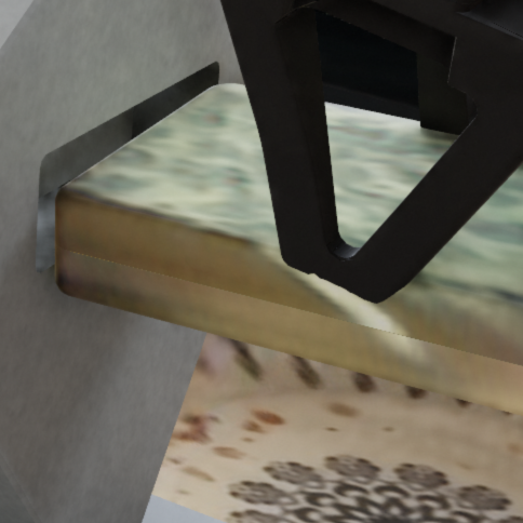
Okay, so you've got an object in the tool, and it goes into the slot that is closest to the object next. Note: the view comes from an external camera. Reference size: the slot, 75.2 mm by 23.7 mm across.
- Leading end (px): (136, 178)
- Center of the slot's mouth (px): (133, 161)
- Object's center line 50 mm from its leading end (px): (367, 232)
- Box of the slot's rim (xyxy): [34, 58, 220, 276]
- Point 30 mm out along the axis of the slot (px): (269, 193)
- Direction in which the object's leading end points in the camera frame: [-0.87, -0.20, 0.45]
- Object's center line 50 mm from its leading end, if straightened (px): (368, 234)
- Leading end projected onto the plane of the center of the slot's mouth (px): (132, 177)
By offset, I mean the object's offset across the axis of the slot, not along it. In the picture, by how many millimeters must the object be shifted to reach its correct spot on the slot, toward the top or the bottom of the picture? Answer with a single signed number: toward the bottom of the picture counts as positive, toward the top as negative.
-3.3 mm
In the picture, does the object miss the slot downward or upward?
It misses downward in the picture.
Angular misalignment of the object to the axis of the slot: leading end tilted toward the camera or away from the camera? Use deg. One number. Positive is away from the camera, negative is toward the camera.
1
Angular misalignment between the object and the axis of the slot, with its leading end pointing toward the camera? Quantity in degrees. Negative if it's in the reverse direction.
-1
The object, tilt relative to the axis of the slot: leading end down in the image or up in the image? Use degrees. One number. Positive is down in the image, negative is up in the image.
0
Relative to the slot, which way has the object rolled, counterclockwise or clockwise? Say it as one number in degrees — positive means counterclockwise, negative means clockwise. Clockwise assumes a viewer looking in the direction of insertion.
3
